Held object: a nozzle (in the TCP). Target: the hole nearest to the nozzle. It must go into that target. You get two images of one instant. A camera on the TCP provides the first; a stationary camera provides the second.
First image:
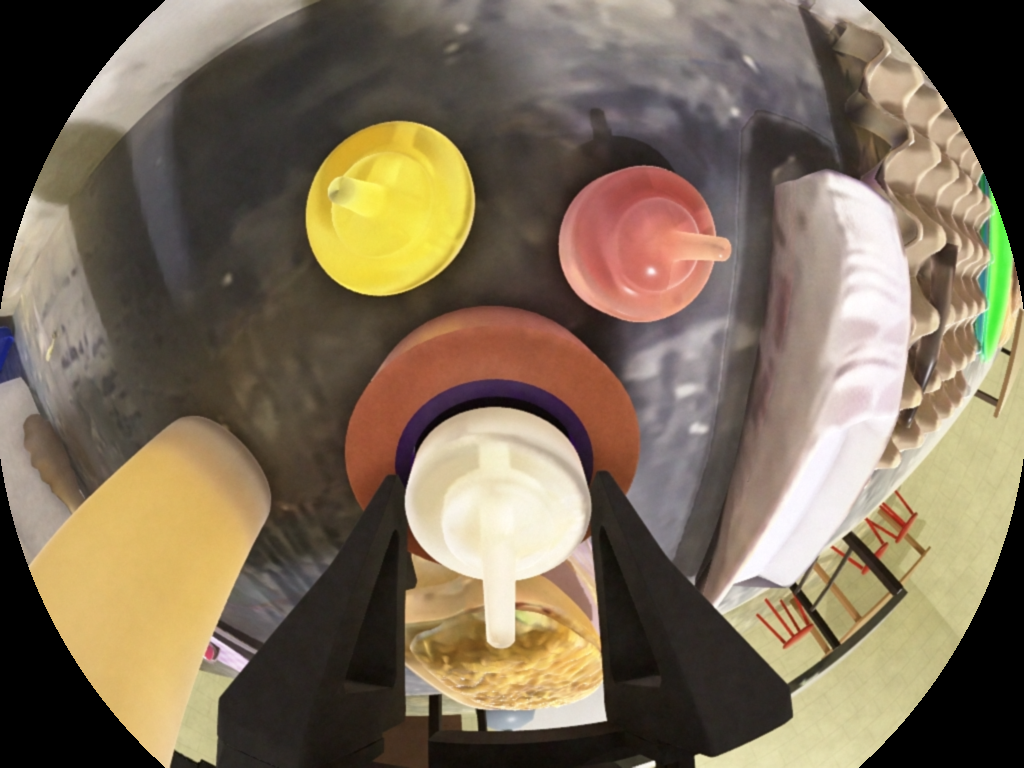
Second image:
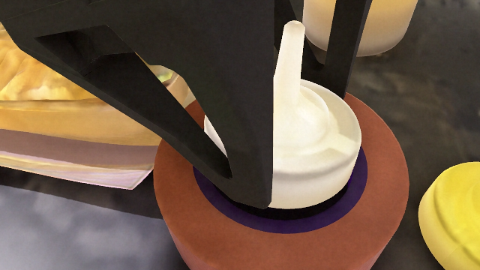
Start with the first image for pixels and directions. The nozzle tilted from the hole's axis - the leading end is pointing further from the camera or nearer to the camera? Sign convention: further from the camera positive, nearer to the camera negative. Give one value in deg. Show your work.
If it were straight, the nozzle would be seen about 39° from end-on
It's seen about 38° from end-on
Its rear end leans 39 - 38 = 1° nearer to the camera, so its leading end points further from the camera
So: +1

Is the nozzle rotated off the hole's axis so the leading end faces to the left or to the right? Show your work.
Leading end at (497, 486)
50 mm back along its center line: (500, 627)
If it were straight, that would be at (516, 628)
The difference has a component of 16.4 px to the left
At about 4.81 px/mm, that's 16.4 / 4.81 = 3.4 mm
Its rear end leans asin(3.4 / 50) = 4° that way, so its leading end points to the right
So: Right

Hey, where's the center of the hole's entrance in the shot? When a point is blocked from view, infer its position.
(496, 478)

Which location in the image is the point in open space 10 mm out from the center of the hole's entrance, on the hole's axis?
(498, 498)

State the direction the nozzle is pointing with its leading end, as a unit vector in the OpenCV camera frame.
[-0.04, -0.36, 0.93]

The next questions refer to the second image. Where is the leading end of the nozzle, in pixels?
(277, 150)

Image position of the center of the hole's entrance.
(277, 156)

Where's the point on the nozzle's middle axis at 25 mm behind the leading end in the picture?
(284, 102)

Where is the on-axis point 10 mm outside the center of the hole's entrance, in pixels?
(278, 140)

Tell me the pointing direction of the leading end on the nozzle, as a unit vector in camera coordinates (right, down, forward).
[-0.01, 0.68, 0.74]

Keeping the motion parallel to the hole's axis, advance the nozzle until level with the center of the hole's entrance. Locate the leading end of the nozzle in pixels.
(277, 156)

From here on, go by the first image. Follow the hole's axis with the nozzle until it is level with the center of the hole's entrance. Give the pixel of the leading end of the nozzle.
(496, 478)

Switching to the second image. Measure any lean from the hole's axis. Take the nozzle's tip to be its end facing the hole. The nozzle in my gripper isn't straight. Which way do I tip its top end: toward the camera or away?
Toward the camera.
